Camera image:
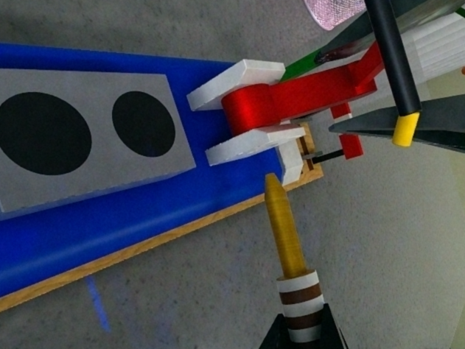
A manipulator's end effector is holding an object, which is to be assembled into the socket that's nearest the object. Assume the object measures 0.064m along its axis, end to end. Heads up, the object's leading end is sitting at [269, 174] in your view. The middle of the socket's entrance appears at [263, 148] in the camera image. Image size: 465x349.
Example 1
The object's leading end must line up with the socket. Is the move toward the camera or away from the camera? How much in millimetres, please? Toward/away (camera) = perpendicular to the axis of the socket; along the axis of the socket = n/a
Hard to tell from this view: somewhere between 7.0 mm toward and 18.0 mm away. I'd look again from closer, or from another side.
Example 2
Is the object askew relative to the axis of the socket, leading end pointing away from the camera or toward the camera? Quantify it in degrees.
10.6° away
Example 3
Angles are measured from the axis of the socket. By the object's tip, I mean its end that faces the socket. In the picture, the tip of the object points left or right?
right
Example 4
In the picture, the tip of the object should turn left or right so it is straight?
left
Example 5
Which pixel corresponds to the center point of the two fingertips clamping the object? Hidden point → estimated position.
[307, 322]
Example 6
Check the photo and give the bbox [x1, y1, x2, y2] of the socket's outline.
[249, 143, 276, 152]
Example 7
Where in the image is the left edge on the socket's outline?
[249, 152]
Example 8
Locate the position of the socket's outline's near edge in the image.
[262, 147]
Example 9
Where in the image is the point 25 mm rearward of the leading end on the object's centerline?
[287, 244]
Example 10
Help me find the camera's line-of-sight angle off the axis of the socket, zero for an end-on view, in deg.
86.6
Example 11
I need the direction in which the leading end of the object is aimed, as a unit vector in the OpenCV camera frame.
[-0.25, -0.96, 0.12]
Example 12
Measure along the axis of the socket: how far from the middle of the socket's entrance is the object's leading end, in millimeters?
9.5 mm
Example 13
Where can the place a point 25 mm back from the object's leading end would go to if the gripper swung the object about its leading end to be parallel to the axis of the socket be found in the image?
[290, 241]
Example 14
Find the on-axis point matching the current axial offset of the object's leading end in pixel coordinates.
[270, 173]
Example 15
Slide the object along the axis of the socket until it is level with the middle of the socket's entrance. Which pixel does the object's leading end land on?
[261, 148]
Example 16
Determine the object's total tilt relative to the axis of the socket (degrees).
10.9
